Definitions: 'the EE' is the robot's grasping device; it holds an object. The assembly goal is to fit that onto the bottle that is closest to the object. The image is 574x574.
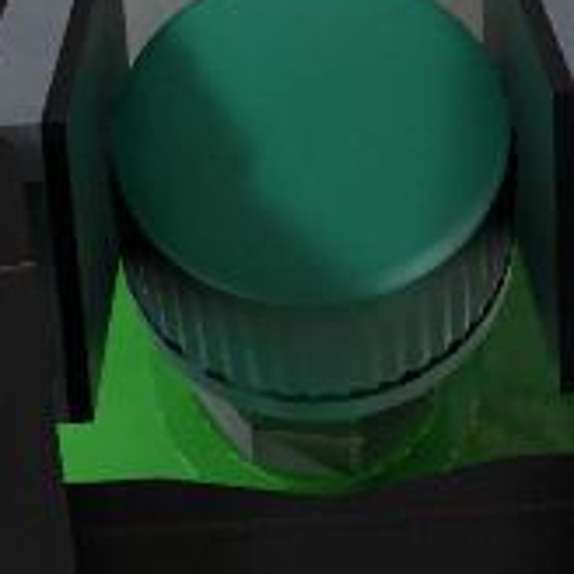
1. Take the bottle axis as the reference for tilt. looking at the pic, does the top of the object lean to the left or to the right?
left
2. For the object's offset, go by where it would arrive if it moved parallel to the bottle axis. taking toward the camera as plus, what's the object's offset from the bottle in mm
+4 mm
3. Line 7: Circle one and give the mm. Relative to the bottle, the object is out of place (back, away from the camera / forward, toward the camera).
Forward, toward the camera, 4 mm
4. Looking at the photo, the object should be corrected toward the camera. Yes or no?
No
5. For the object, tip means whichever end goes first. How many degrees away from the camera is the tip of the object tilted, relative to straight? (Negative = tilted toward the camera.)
-9°
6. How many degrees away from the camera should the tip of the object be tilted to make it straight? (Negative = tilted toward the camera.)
9°
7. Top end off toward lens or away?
away
